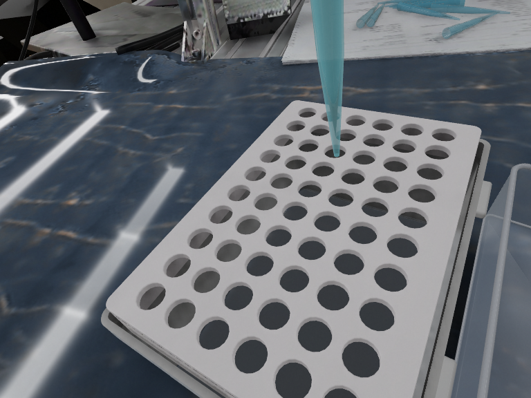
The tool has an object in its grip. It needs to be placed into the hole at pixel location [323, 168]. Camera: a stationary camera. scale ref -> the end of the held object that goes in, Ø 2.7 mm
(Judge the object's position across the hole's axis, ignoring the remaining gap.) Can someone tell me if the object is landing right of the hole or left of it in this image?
It's landing right of it.

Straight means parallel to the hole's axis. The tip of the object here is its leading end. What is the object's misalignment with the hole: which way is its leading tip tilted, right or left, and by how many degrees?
Right, 3 degrees

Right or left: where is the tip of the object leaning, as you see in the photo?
right

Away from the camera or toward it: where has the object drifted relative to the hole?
Toward it

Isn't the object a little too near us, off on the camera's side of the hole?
Yes

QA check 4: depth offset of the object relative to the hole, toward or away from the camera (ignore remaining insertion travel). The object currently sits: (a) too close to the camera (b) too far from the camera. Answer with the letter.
a

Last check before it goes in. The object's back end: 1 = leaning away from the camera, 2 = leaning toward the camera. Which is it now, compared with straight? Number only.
2

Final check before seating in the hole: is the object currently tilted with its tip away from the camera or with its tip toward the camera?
It is tilted with its tip 4° away from the camera.
